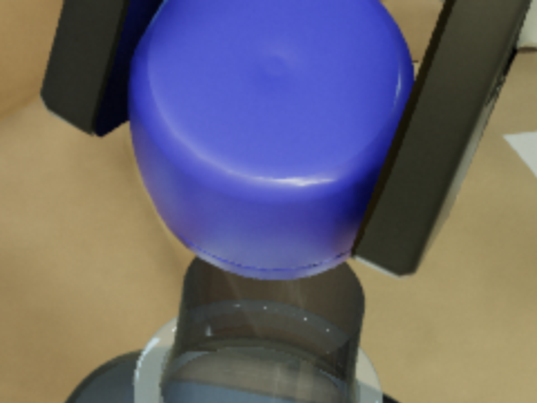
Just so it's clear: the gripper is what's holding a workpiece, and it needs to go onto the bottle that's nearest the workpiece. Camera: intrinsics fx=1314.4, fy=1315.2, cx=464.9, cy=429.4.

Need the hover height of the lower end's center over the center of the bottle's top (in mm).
16 mm
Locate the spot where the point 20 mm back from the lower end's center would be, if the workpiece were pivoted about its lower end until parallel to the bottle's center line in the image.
(294, 20)
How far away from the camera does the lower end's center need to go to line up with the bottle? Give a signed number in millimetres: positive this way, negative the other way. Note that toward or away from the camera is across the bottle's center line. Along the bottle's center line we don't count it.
-4
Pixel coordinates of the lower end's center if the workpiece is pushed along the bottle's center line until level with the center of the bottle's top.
(259, 266)
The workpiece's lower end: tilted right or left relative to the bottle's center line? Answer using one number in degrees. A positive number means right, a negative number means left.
3
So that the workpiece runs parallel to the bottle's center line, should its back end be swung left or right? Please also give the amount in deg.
right, 3°
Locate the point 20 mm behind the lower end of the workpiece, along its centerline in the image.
(274, 75)
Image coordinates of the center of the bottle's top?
(275, 293)
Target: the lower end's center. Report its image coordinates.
(273, 167)
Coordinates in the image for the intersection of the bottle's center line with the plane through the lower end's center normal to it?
(291, 195)
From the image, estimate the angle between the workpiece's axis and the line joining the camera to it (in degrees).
27°
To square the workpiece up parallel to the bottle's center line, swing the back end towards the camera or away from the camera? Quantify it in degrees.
away, 23°
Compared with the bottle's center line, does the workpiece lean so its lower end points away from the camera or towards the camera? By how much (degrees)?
away, 23°
